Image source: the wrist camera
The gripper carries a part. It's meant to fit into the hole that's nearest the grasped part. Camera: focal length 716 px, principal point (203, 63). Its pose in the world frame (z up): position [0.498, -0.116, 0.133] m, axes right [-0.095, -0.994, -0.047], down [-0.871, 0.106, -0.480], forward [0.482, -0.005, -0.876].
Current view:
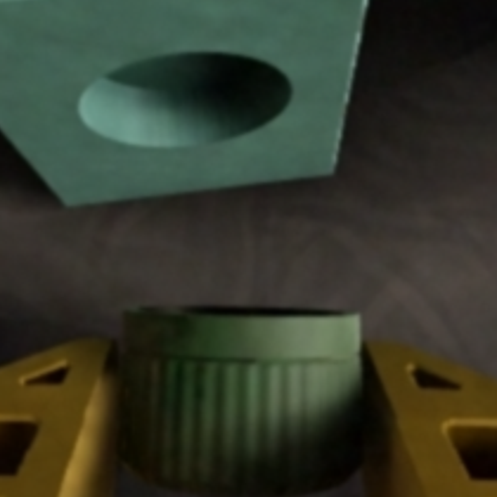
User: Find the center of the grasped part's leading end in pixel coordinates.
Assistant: (239, 310)
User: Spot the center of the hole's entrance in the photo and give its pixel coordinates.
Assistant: (186, 105)
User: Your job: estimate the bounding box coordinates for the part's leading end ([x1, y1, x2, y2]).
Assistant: [122, 305, 357, 317]
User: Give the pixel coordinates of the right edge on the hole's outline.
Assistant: (292, 94)
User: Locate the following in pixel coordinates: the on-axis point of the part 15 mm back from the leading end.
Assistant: (238, 446)
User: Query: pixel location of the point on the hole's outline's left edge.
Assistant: (80, 116)
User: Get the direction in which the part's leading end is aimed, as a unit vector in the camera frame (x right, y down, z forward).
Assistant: [0.02, -0.96, 0.29]
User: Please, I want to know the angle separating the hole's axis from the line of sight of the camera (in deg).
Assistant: 64°
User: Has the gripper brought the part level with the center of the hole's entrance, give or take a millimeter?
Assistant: no
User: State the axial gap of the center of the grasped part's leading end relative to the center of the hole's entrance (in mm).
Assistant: 28.6 mm
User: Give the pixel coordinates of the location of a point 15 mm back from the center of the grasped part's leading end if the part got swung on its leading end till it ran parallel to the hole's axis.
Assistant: (255, 448)
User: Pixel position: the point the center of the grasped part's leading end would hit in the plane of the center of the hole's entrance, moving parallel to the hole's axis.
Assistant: (215, 101)
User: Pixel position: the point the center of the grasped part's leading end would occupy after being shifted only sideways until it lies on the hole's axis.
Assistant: (206, 314)
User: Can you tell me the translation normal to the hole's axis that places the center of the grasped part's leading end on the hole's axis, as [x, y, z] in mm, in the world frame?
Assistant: [0.0, 4.1, -0.2]
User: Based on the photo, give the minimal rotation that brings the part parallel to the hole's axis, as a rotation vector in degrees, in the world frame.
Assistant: [0, 12, 7]
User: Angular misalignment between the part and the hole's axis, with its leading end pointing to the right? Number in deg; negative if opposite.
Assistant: 7
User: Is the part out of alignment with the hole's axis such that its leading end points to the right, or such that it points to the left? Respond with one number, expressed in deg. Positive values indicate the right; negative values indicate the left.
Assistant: 7
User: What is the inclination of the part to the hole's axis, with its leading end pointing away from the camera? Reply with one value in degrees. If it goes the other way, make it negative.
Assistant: -12
